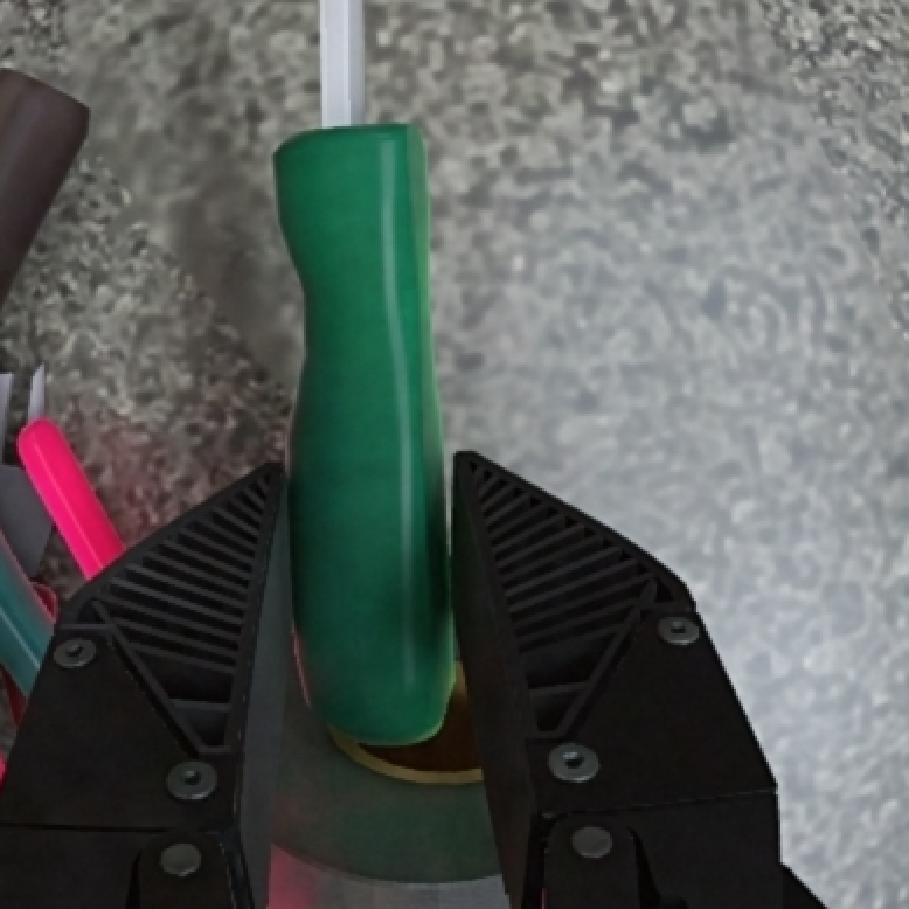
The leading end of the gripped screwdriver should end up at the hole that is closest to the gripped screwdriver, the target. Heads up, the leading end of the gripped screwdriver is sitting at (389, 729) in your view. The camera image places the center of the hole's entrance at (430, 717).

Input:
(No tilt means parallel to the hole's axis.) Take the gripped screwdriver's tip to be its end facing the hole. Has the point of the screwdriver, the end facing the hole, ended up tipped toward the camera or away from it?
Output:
Toward the camera
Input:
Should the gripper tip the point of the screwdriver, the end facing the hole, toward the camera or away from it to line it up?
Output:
Away from it
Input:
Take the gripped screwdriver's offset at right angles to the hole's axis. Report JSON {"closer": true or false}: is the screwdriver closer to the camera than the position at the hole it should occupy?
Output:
{"closer": true}
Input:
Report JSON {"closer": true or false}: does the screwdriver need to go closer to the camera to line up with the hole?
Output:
{"closer": false}
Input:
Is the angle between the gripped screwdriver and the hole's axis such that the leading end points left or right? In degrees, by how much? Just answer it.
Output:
1 degree right
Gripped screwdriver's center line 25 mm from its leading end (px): (379, 592)
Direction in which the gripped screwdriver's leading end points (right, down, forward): [0.04, 0.97, 0.25]
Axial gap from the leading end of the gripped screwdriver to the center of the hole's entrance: 2 mm
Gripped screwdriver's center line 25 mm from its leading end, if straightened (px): (381, 608)
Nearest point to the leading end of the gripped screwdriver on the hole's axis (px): (430, 709)
